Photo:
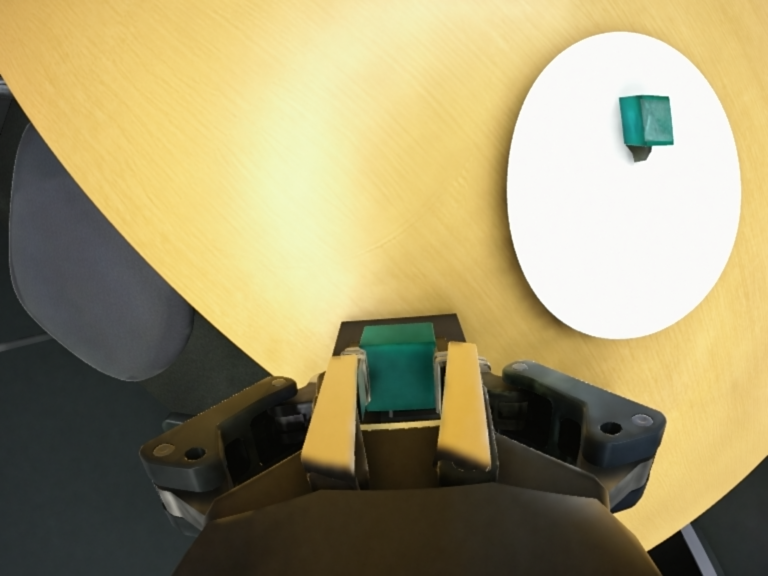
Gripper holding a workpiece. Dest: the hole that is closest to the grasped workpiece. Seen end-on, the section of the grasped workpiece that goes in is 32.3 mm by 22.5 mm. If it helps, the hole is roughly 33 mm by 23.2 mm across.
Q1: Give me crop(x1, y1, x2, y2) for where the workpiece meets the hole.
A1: crop(290, 290, 500, 500)
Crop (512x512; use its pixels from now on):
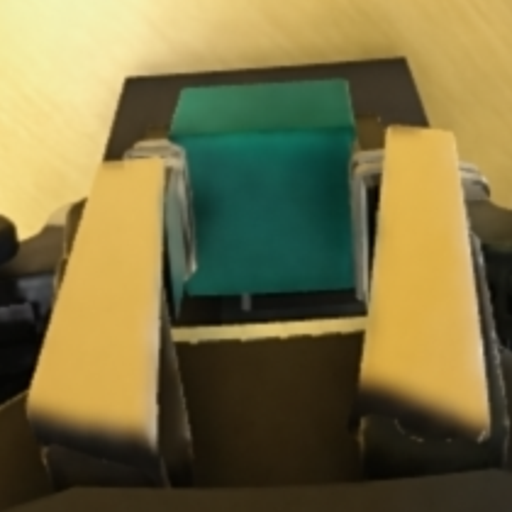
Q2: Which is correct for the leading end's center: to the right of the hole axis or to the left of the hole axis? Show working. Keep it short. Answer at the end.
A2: Leading end at [273, 261], hole at [324, 266]
Gap along the axis ≈ 3.9 mm
Pushed straight in, it lands at [274, 276]
Its miss has a component of 50.3 px left
Scale that way ≈ 4.99 px/mm
Offset = 50.3 / 4.99 = 10.1 mm
Final answer: Left
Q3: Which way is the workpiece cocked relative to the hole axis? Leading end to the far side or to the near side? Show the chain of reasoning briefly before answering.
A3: If it were straight, the workpiece would be seen about 50° from end-on
It's seen about 56° from end-on
Its rear end leans 56 - 50 = 6° to the far side, so its leading end points to the near side
Final answer: Near side
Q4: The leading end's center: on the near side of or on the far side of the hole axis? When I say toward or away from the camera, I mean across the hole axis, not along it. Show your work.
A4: Leading end at [273, 261], hole at [324, 266]
Gap along the axis ≈ 3.9 mm
Pushed straight in, it lands at [274, 276]
Its miss has a component of 6.4 px to the near side
Scale that way ≈ 3.23 px/mm
Offset = 6.4 / 3.23 = 2.0 mm
Final answer: Near side
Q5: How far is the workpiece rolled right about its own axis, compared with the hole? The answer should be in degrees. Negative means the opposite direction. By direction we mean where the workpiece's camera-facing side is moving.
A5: -2
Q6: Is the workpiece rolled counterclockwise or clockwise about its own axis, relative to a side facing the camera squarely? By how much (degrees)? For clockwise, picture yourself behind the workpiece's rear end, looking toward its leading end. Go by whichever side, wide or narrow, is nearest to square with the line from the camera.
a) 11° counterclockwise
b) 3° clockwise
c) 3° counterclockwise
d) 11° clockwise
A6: b
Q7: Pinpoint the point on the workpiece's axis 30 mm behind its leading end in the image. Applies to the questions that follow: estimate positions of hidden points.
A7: [262, 125]
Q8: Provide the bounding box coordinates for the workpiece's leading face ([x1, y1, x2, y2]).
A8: [186, 227, 359, 297]
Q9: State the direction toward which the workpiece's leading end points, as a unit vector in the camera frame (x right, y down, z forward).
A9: [0.09, 0.96, 0.27]
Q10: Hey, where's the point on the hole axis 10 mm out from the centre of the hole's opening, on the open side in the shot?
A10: [323, 228]
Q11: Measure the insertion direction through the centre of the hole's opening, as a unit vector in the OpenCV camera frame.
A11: [0.09, 0.92, 0.38]
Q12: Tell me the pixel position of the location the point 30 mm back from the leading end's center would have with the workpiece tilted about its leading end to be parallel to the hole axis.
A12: [262, 134]
